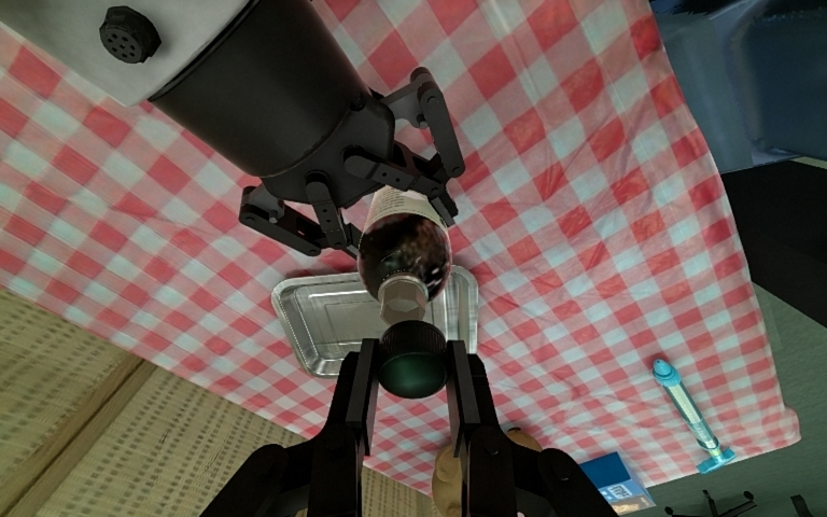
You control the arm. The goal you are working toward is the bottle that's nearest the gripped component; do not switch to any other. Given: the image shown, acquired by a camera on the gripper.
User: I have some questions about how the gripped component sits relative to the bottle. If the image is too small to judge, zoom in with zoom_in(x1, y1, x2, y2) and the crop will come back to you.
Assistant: zoom_in(310, 240, 490, 420)
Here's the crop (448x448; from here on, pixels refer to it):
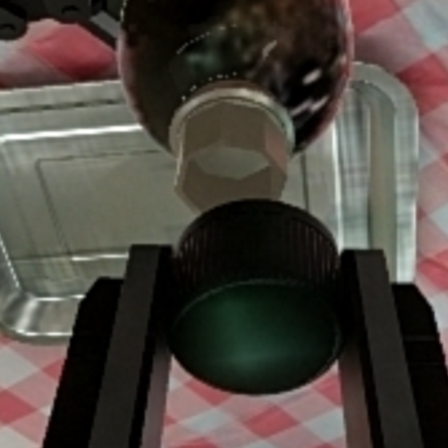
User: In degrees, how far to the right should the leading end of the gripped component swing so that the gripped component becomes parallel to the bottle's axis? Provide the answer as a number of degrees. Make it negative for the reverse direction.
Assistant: -1
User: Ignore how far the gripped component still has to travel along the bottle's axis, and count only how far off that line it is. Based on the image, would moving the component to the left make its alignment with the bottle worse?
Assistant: No
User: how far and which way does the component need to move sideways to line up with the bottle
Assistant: 5 mm left
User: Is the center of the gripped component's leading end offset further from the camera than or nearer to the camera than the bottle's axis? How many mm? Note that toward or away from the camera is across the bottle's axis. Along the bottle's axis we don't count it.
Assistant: 6 mm nearer
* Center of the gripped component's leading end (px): [256, 261]
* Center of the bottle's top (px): [230, 184]
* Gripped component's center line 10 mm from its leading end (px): [256, 305]
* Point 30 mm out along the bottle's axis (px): [227, 299]
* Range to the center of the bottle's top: 16.4 cm
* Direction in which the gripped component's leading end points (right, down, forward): [0.00, -0.49, 0.87]
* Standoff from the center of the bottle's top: 26 mm
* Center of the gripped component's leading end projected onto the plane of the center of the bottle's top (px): [256, 163]
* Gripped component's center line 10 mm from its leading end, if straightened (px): [257, 307]
